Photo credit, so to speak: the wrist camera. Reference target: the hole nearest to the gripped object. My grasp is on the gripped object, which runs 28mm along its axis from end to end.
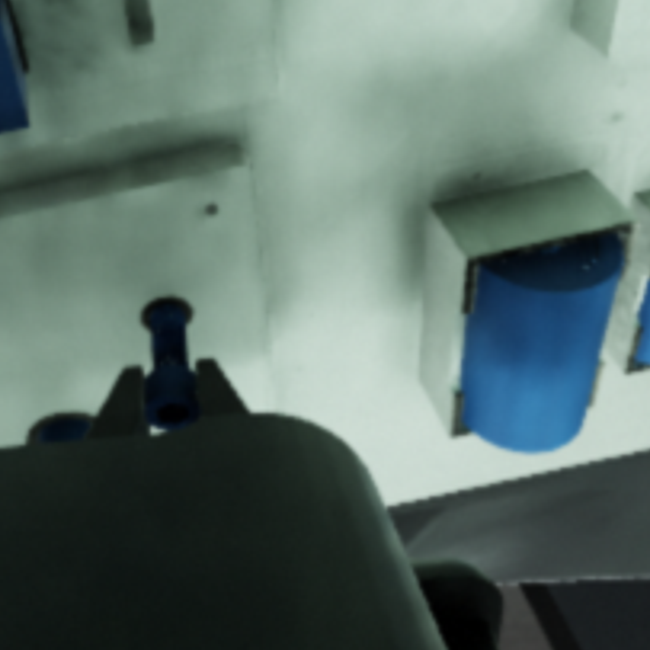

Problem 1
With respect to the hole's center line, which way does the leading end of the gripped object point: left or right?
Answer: Right
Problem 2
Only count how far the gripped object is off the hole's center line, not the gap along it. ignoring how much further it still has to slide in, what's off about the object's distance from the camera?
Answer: it's too close
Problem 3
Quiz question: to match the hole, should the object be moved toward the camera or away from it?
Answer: Away from it
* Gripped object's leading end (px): (167, 315)
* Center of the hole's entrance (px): (167, 315)
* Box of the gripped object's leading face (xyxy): [150, 302, 184, 327]
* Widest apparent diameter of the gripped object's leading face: 34 px
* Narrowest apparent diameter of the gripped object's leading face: 24 px
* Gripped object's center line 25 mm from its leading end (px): (172, 402)
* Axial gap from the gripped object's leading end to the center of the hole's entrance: 4.5 mm
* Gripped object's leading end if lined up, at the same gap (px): (170, 329)
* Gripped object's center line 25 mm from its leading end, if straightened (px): (188, 401)
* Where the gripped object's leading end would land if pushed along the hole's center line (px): (164, 301)
